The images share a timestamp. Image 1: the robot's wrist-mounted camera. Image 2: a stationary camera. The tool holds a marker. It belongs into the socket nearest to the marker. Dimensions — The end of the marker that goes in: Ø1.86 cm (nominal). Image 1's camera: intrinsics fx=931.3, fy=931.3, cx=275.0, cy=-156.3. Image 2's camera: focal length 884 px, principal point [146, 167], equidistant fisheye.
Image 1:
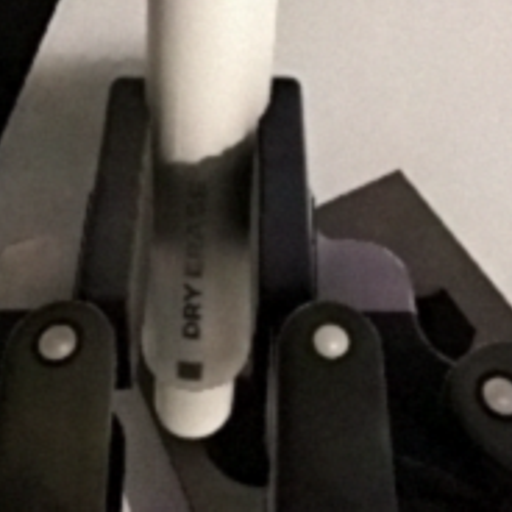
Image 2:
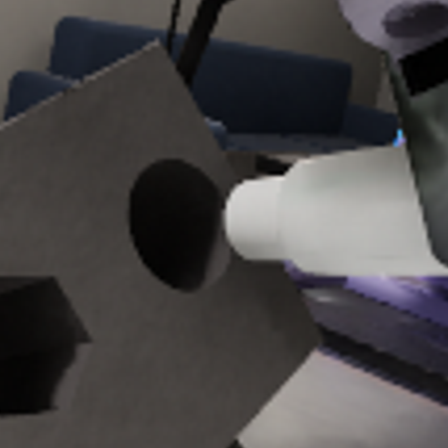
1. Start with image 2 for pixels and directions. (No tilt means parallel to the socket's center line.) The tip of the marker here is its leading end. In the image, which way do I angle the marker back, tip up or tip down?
Tip down

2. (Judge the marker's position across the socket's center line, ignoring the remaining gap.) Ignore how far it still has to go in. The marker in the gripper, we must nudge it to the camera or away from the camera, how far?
To the camera, 11.4 mm.

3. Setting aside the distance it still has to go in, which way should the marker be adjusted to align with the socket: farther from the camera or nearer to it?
Nearer

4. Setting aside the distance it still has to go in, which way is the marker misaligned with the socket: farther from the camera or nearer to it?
Farther

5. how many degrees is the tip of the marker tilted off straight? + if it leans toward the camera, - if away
-3°

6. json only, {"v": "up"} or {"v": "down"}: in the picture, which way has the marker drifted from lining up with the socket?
{"v": "down"}

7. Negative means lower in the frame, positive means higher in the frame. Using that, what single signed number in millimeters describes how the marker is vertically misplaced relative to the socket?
-2.9 mm
